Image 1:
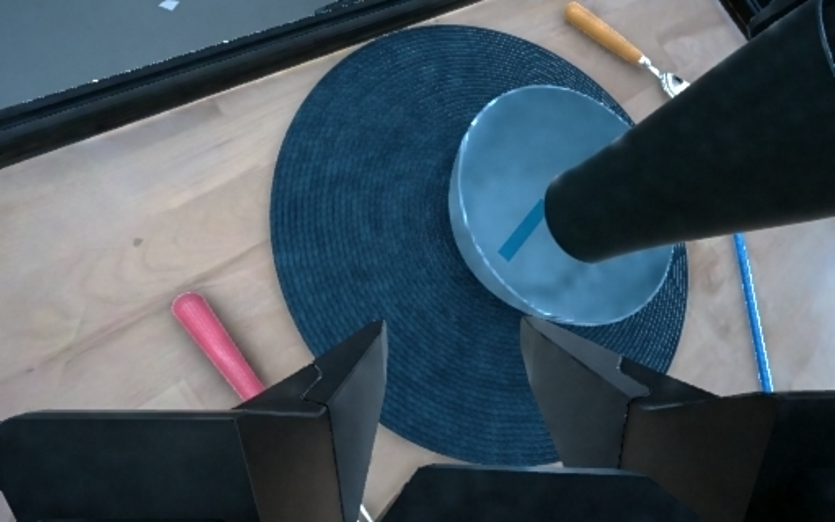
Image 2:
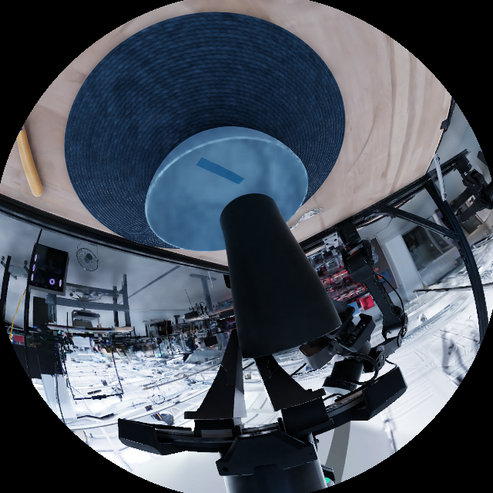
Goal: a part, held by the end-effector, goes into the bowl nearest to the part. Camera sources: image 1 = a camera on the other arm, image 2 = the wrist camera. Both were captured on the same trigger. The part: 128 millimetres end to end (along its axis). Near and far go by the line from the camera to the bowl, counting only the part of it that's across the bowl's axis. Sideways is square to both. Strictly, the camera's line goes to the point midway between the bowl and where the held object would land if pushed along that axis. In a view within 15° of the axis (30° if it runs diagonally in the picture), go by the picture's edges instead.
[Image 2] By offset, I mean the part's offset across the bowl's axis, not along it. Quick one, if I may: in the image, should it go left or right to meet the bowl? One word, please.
left

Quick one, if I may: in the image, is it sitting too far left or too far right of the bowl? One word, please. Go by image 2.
right

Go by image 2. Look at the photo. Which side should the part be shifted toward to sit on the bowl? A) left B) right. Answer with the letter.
A

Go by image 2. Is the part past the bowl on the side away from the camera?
Yes

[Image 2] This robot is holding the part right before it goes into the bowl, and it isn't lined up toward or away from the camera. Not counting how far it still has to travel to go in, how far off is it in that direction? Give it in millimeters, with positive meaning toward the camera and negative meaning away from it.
-6.8 mm

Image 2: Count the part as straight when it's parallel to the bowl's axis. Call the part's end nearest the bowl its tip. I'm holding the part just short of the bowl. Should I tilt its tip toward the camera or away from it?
Toward the camera.
